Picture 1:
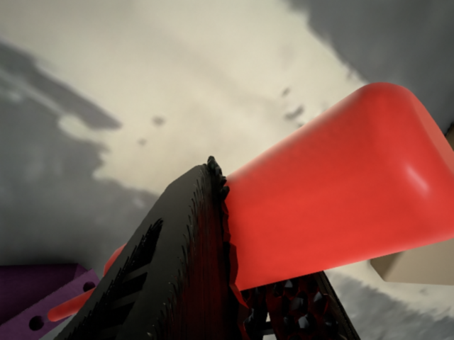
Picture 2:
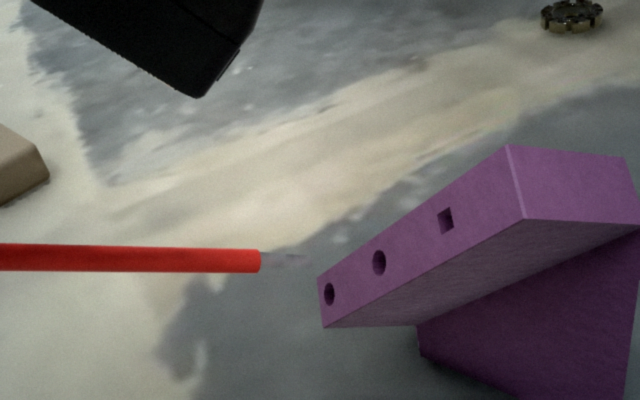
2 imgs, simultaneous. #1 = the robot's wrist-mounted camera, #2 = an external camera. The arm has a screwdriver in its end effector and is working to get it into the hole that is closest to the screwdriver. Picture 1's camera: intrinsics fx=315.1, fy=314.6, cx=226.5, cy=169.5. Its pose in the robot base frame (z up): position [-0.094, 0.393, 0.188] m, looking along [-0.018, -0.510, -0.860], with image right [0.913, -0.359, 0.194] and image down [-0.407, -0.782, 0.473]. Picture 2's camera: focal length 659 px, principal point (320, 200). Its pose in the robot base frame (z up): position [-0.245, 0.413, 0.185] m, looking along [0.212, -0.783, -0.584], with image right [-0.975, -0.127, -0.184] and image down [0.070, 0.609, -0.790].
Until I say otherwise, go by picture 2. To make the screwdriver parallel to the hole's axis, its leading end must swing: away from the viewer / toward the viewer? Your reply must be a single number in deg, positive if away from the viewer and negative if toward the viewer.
1

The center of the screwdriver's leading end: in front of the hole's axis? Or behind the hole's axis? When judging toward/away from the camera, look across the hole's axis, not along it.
in front

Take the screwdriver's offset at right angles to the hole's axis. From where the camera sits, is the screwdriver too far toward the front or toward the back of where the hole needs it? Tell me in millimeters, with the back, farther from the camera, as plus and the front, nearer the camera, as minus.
-1.7 mm

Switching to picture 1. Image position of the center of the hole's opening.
(36, 323)

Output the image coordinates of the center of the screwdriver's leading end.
(44, 318)

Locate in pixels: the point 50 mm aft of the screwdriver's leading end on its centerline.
(85, 300)

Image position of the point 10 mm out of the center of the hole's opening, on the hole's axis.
(42, 320)

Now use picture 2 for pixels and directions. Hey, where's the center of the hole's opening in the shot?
(379, 262)

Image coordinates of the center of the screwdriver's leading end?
(309, 262)

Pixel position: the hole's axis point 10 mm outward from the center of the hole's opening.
(346, 262)

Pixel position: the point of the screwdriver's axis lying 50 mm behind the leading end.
(103, 258)

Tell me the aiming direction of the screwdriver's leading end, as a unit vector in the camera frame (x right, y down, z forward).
[0.91, 0.05, 0.42]

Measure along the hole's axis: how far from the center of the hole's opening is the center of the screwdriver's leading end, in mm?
21.5 mm

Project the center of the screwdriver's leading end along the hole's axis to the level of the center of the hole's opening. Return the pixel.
(382, 263)

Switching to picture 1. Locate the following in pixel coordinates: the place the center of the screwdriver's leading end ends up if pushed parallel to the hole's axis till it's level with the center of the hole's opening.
(33, 324)

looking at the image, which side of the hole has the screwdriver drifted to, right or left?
left

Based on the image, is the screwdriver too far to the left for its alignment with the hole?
Yes
